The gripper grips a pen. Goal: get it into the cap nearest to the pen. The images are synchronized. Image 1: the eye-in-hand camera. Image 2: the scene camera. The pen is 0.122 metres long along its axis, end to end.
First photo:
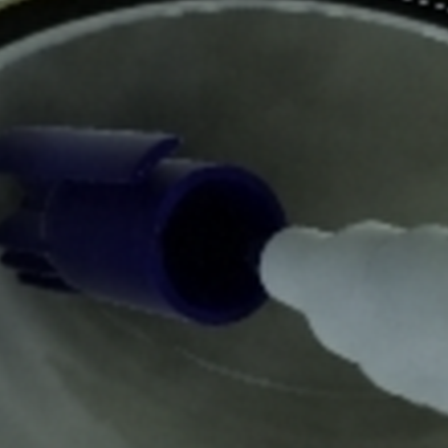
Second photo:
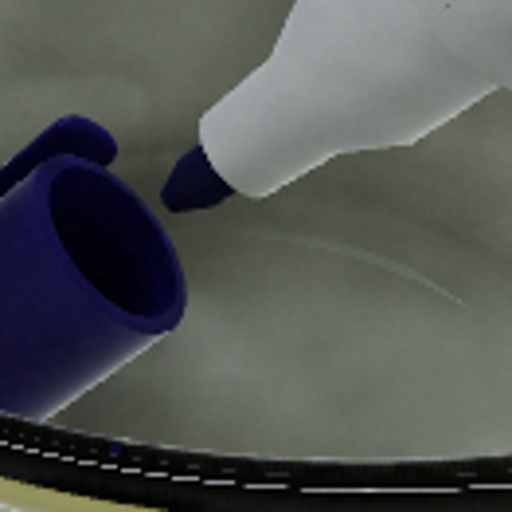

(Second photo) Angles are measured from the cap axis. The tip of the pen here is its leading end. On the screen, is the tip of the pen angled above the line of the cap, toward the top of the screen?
Yes

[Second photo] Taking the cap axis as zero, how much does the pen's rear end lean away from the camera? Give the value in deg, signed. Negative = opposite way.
-6

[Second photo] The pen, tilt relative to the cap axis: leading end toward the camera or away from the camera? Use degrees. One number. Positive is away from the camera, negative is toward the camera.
6
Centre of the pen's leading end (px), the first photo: [251, 249]
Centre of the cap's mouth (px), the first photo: [221, 245]
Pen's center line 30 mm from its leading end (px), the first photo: [431, 314]
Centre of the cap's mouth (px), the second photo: [113, 240]
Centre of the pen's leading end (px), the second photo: [166, 204]
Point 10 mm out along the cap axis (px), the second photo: [207, 168]
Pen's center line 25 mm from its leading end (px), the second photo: [422, 20]
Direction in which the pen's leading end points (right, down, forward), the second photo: [-0.59, 0.53, 0.61]
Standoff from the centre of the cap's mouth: 5.4 mm
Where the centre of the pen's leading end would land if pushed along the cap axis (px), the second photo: [115, 242]
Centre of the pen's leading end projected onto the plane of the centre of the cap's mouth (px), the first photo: [223, 244]
